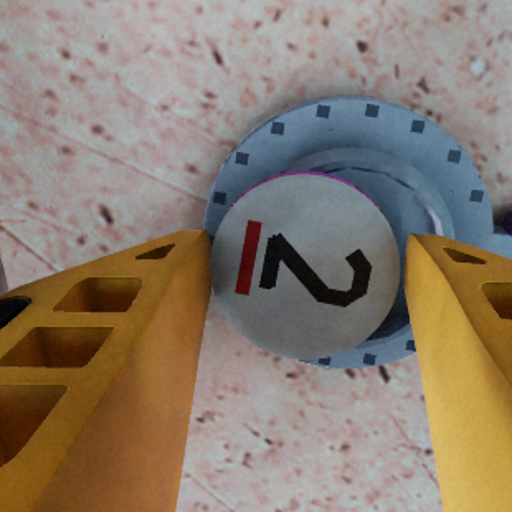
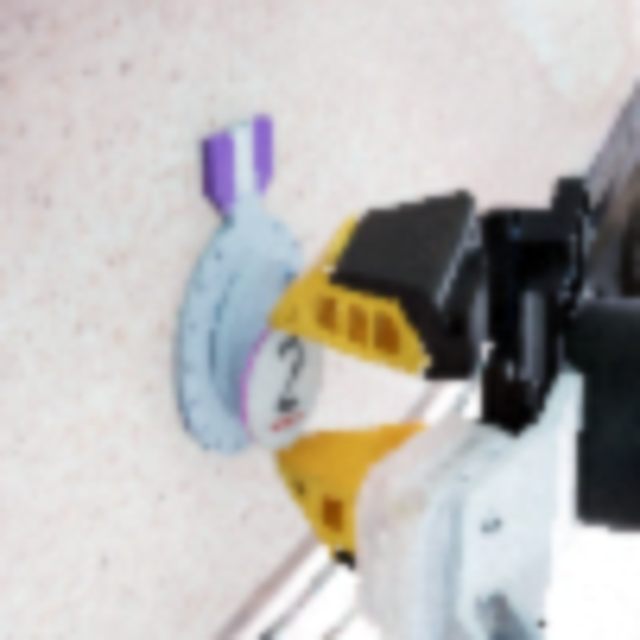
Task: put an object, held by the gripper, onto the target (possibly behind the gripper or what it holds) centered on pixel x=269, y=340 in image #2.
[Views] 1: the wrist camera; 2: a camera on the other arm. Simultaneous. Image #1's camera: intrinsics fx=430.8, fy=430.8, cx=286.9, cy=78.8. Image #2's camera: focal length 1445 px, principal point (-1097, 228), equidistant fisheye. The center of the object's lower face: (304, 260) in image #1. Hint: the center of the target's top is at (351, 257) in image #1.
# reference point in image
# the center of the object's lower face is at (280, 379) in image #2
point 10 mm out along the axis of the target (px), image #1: (357, 284)
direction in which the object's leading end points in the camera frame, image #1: [0.03, -0.05, 1.00]
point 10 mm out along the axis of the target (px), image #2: (293, 346)
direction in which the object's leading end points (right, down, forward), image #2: [0.07, -0.16, 0.98]
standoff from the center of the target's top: 0.005 m
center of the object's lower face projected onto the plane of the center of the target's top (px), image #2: (268, 376)
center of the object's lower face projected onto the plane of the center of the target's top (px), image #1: (304, 248)

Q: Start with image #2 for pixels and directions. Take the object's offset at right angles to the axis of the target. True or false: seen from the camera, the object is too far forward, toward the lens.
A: False

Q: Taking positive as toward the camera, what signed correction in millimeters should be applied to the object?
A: +4 mm

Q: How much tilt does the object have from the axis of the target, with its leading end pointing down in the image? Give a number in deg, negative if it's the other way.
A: -3

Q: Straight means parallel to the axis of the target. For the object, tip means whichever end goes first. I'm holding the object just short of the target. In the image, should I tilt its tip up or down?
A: Down

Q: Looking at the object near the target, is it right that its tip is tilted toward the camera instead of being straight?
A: No

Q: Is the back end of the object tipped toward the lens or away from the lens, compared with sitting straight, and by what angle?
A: Toward the lens, 4°

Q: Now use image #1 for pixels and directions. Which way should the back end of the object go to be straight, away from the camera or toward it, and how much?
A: Away from the camera, 5 degrees.
